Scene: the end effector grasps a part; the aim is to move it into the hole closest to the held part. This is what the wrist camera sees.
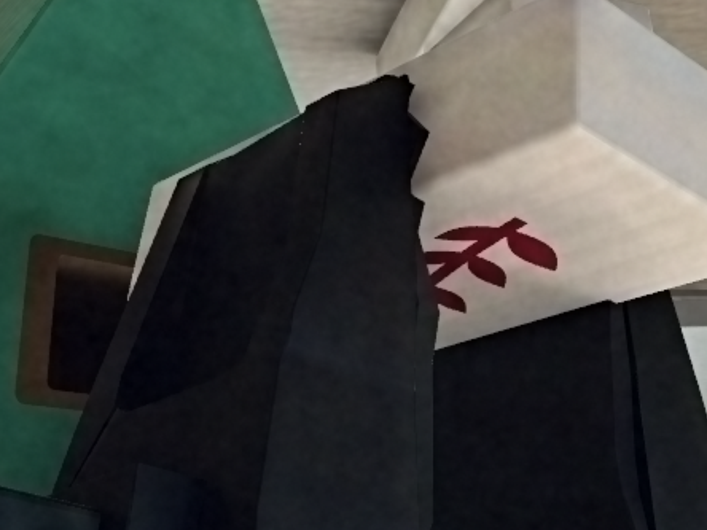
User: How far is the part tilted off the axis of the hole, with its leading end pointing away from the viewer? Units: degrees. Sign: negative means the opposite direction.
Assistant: 0
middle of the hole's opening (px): [165, 336]
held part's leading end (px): [244, 286]

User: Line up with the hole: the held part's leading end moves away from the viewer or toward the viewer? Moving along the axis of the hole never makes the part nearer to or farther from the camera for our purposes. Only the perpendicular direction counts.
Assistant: toward
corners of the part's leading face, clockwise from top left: [151, 182], [346, 269], [332, 385], [123, 305]

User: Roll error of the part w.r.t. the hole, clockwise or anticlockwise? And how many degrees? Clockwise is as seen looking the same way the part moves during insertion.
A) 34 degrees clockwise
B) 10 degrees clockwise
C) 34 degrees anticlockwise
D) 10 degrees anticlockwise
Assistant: B

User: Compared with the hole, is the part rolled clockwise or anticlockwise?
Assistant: clockwise

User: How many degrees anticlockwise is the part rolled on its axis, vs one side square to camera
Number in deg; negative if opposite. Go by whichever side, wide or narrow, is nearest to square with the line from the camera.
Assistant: -35
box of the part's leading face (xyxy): [123, 182, 346, 385]
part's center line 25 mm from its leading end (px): [396, 229]
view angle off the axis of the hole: 36 degrees

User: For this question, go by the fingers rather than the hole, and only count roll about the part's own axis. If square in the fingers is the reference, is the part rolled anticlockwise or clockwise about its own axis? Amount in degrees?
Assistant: 2 degrees clockwise
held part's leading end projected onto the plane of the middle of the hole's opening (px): [173, 316]

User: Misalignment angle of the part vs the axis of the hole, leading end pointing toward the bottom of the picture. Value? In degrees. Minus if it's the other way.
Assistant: -2
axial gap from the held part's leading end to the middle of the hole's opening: 14.1 mm
